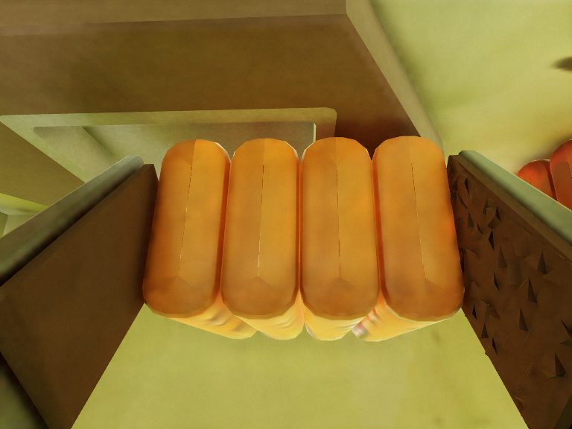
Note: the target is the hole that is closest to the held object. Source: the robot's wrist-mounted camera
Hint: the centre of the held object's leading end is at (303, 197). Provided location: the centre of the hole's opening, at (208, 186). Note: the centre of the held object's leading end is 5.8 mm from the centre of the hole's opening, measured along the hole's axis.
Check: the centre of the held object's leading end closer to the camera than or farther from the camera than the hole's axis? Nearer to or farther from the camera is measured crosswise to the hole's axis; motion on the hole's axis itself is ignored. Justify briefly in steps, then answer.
Leading end at (303, 197), hole at (208, 186)
Gap along the axis ≈ 5.8 mm
Pushed straight in, it lands at (302, 180)
Its miss has a component of 10.4 px closer to the camera
Scale that way ≈ 1.23 px/mm
Offset = 10.4 / 1.23 = 8.5 mm
Answer: Closer
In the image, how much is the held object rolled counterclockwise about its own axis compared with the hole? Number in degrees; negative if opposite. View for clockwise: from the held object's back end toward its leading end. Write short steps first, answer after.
Across its leading end, its midline runs from (209, 198) to (399, 196)
Matched to the hole, that would run from (209, 197) to (399, 197)
So it's rolled about 1° counterclockwise
Answer: 1
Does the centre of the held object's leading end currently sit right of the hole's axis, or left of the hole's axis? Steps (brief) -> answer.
Leading end at (303, 197), hole at (208, 186)
Gap along the axis ≈ 5.8 mm
Pushed straight in, it lands at (302, 180)
Its miss has a component of 94.4 px right
Scale that way ≈ 3.13 px/mm
Offset = 94.4 / 3.13 = 30.2 mm
Answer: Right
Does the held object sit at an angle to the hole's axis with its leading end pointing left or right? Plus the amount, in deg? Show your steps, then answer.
Leading end at (303, 197)
30 mm back along its center line: (302, 295)
If it were straight, that would be at (303, 296)
The difference has a component of 1.9 px left
At about 3.52 px/mm, that's 1.9 / 3.52 = 0.5 mm
Its back end leans asin(0.5 / 30) = 1° that way, so its leading end points right
Answer: 1° right
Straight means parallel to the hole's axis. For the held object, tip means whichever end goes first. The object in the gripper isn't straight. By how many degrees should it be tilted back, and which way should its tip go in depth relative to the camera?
3°, tip toward the camera
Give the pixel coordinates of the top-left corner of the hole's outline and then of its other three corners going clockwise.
(26, 126), (316, 120), (312, 220), (150, 221)
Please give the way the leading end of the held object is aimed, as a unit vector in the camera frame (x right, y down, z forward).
[0.02, -0.93, 0.37]
